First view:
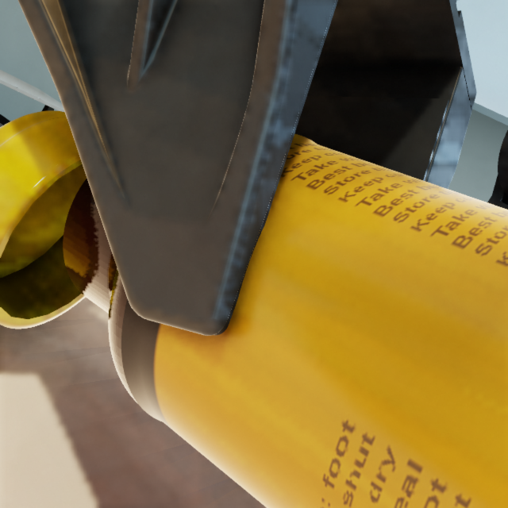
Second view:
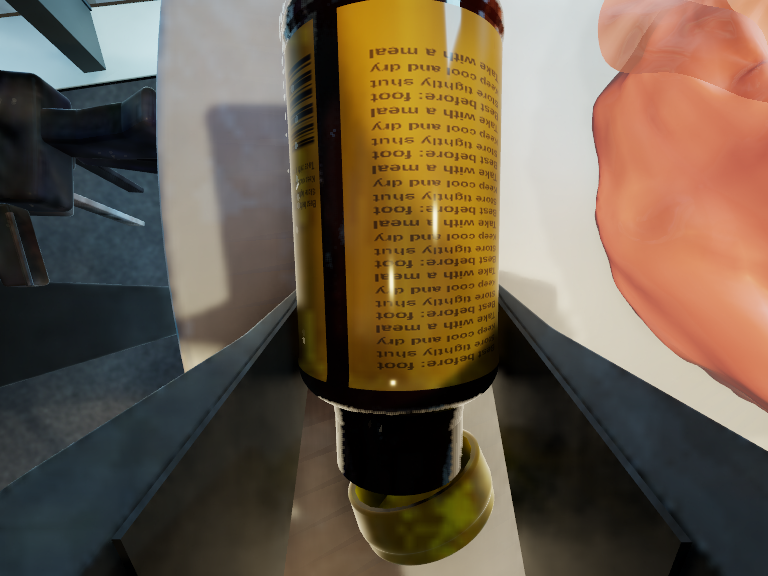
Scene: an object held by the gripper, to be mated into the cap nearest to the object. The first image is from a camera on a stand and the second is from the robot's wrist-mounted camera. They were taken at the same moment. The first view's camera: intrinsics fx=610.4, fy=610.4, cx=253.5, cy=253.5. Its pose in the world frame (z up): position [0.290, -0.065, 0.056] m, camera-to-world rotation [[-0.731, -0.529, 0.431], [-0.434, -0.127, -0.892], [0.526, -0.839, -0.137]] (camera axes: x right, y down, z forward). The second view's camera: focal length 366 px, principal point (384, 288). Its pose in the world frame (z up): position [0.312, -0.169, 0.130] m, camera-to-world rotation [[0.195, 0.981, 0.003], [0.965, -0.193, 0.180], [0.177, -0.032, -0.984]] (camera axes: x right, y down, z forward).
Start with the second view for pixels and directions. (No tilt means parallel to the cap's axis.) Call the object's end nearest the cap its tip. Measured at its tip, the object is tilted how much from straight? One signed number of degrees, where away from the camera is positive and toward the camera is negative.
+8°

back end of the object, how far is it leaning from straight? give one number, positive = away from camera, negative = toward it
-8°

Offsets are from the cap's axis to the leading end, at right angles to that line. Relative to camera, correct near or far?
Far

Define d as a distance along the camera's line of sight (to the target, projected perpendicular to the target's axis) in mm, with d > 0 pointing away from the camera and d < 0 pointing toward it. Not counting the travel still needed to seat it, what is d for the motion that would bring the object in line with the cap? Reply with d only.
9.1
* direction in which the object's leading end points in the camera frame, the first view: [-0.73, -0.37, 0.57]
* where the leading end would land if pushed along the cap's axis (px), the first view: (107, 201)
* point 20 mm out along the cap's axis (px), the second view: (387, 400)
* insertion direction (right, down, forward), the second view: [0.36, 0.93, 0.03]
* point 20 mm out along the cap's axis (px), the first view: (156, 301)
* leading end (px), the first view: (141, 225)
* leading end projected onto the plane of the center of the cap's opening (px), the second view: (411, 483)
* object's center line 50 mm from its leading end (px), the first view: (366, 351)
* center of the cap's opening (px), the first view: (75, 240)
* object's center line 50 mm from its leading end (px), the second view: (396, 264)
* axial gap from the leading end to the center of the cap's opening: 8.7 mm
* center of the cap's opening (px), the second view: (412, 463)

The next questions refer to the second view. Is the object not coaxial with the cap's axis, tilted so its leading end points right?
no

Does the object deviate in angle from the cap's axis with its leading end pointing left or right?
left
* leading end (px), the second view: (399, 453)
